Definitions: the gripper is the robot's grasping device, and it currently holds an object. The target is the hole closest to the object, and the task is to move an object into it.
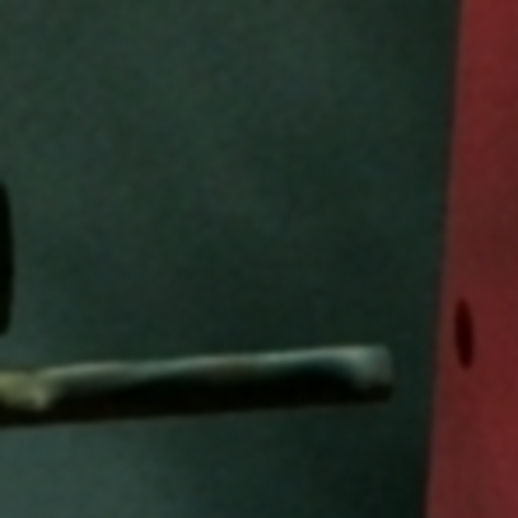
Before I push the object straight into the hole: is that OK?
Not yet. Swing the object's rear end 5 deg to the far side, pivoting on its leading end. Move the object 2.4 mm toward the top of the picture and 7.8 mm to the near side. Then slide it straight in.

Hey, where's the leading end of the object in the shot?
(383, 374)

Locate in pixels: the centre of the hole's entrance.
(464, 333)

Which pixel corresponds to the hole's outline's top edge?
(461, 297)

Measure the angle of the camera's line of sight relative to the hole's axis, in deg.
75

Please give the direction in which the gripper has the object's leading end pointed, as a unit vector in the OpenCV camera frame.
[0.97, -0.06, 0.25]

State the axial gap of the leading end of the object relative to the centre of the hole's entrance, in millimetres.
3.8

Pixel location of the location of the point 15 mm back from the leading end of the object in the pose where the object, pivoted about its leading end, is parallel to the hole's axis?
(167, 389)

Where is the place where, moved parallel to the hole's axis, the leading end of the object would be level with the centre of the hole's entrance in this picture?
(437, 371)
